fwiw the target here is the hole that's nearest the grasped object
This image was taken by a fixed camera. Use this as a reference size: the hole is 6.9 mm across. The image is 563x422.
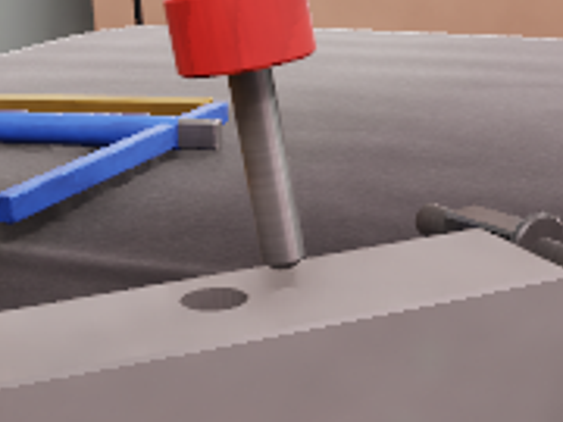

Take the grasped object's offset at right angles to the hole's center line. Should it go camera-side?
Yes.
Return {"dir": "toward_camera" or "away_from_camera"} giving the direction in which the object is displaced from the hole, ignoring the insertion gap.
{"dir": "away_from_camera"}
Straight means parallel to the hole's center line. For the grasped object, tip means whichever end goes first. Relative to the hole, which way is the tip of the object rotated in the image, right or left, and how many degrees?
Right, 7 degrees
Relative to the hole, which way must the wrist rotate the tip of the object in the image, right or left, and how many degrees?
Left, 7 degrees
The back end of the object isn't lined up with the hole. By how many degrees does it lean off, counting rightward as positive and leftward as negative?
-7°
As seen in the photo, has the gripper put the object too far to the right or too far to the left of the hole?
It has put it too far to the right.
